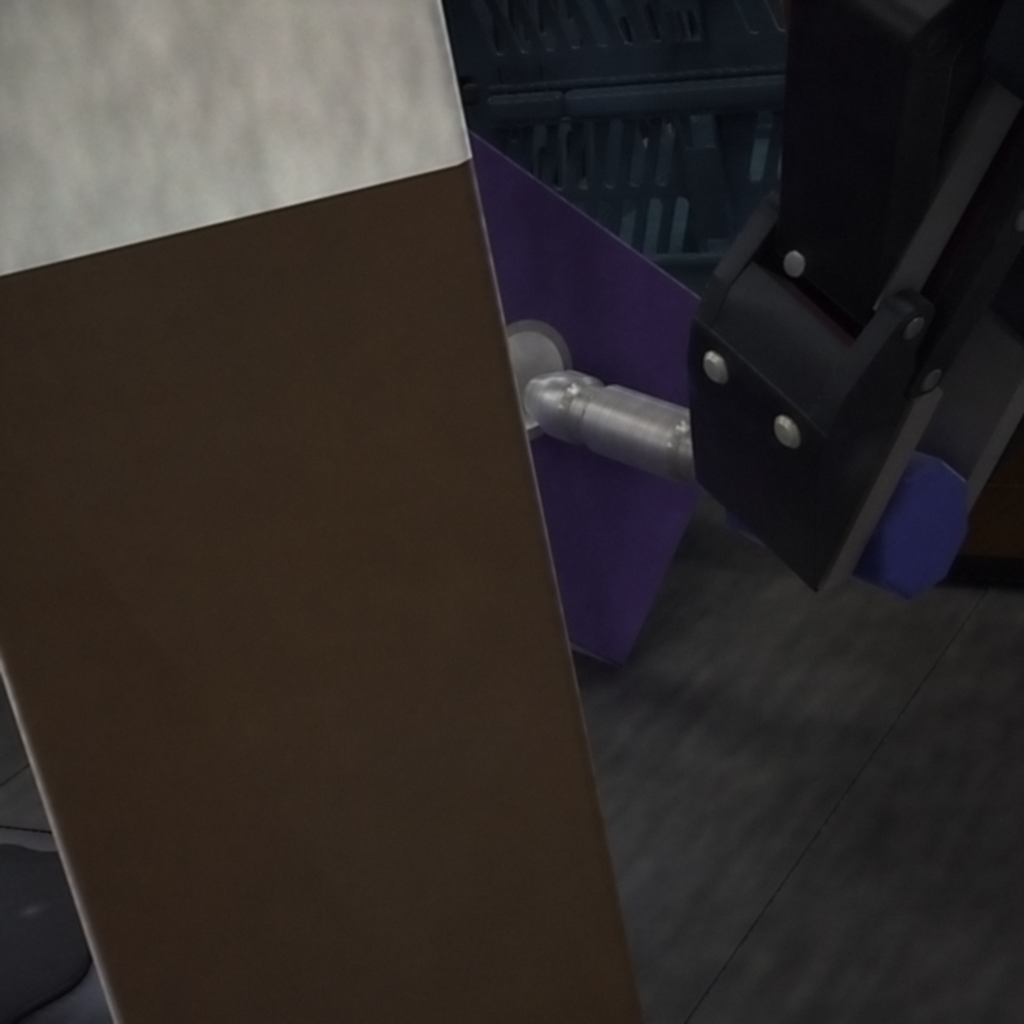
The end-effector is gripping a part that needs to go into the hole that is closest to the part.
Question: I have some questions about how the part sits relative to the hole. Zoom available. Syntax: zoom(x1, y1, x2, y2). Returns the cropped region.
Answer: zoom(400, 190, 750, 540)
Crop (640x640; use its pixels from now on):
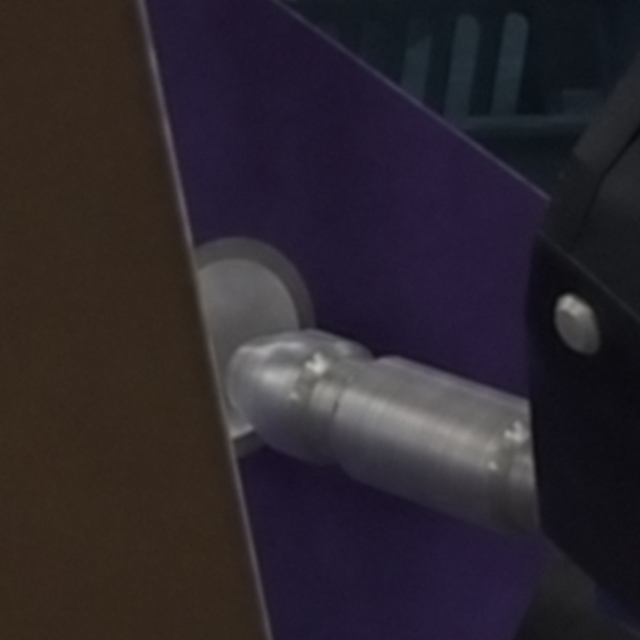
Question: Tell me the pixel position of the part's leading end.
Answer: (251, 374)
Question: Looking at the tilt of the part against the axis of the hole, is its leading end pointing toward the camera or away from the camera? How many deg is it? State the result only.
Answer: 5 deg toward
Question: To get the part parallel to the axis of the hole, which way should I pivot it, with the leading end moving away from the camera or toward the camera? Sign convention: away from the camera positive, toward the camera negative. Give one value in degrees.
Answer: +5
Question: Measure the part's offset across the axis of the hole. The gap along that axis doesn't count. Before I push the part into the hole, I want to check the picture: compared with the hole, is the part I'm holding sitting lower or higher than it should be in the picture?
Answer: lower
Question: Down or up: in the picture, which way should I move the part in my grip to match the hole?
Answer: up
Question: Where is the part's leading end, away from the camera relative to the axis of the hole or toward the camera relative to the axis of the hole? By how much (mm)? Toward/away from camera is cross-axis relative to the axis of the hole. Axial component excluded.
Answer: 0.7 mm away
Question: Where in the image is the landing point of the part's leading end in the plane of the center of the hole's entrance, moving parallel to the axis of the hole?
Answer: (229, 369)
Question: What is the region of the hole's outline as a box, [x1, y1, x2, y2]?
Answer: [155, 259, 299, 439]
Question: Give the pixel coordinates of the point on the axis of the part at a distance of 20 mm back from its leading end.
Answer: (394, 424)
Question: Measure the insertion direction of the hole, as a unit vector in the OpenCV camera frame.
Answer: [-0.60, -0.19, 0.77]
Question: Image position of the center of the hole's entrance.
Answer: (228, 349)
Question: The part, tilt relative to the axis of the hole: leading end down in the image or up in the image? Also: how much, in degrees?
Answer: 4 deg up
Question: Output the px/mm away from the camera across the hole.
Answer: 8.0
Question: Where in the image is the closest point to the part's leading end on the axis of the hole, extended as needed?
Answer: (250, 354)
